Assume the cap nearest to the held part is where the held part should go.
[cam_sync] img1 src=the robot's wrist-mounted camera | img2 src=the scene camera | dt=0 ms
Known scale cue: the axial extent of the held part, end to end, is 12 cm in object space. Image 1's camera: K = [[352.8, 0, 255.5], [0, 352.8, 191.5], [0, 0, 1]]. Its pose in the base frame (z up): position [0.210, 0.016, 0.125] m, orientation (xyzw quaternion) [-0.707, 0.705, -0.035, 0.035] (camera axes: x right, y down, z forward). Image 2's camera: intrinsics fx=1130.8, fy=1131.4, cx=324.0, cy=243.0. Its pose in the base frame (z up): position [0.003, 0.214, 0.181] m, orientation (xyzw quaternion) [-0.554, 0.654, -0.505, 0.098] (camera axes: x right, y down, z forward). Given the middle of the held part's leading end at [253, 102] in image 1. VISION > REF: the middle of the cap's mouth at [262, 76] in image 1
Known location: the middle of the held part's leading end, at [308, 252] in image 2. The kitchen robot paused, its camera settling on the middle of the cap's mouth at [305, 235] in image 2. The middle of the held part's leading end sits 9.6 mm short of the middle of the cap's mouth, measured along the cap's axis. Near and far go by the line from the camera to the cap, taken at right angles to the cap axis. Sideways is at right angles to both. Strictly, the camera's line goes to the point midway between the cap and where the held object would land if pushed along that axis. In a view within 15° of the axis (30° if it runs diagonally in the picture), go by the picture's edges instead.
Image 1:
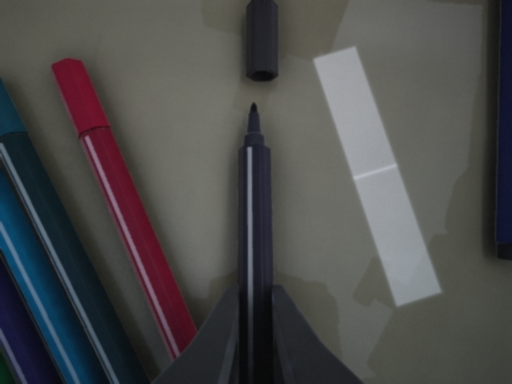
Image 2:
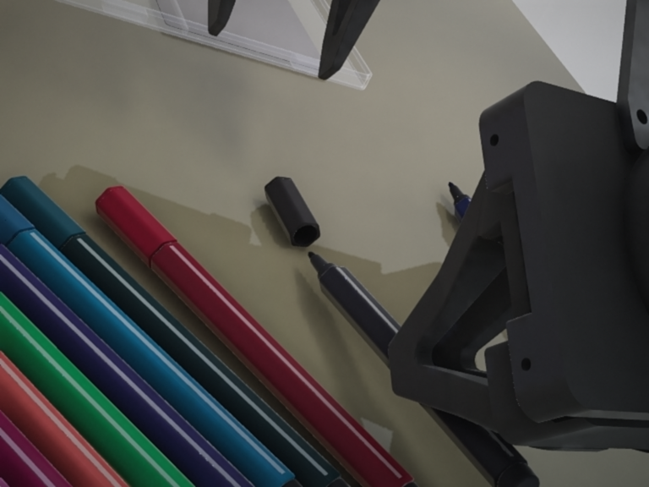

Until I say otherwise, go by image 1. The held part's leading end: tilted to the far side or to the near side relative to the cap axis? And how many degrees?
10° to the far side
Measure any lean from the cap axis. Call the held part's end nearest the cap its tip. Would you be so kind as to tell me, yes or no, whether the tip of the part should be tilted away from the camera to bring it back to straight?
No
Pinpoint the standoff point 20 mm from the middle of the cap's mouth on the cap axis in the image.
[262, 131]
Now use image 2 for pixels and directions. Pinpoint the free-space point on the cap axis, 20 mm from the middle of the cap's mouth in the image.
[327, 274]
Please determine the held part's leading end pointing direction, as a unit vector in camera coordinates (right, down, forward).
[-0.45, -0.48, 0.75]
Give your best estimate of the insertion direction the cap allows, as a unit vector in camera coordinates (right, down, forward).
[-0.37, -0.63, 0.69]
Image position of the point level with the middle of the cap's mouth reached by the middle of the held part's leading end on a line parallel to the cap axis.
[298, 233]
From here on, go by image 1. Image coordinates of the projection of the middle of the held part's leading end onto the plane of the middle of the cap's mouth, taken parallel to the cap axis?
[253, 75]
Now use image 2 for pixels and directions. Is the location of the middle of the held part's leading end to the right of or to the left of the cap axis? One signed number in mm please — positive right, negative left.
-2
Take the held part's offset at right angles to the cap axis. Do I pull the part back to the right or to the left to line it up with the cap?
right
